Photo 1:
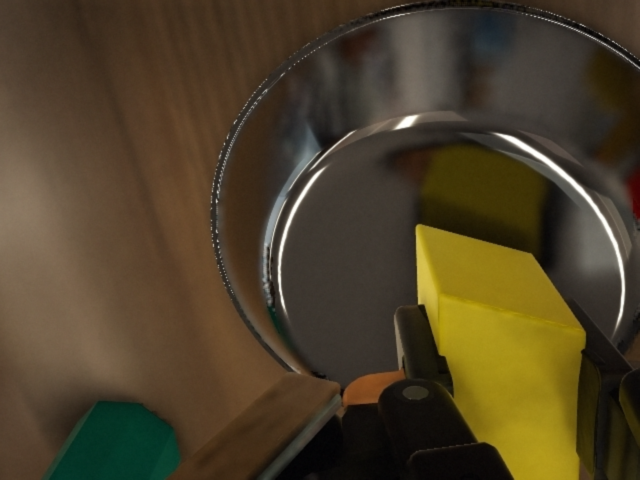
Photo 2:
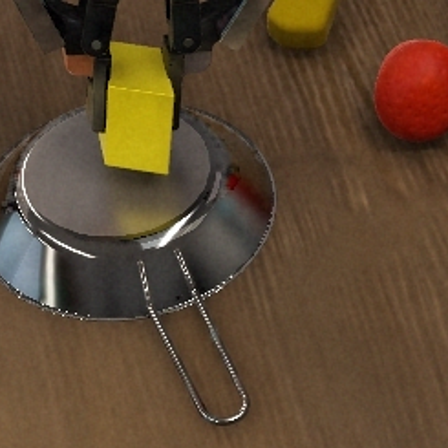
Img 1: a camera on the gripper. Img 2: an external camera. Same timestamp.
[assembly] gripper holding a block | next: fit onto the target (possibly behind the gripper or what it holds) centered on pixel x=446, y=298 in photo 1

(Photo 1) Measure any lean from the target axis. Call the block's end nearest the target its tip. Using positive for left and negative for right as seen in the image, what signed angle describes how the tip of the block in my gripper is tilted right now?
10°
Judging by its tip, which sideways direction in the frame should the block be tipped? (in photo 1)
Right
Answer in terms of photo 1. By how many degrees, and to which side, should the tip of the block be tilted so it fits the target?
10° to the right
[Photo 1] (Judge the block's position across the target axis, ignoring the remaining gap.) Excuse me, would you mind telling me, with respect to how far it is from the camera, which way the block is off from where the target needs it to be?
Too near the camera
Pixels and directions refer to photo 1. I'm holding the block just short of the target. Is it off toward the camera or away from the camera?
It's off toward the camera.
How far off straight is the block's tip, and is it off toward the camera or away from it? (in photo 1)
11°, away from the camera
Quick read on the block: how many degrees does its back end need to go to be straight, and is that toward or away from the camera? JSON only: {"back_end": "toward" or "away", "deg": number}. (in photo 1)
{"back_end": "away", "deg": 11}
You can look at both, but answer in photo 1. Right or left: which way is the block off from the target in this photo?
It's off to the right.
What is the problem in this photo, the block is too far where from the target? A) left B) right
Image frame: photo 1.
B
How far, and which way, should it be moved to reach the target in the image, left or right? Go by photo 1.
7.0 mm left
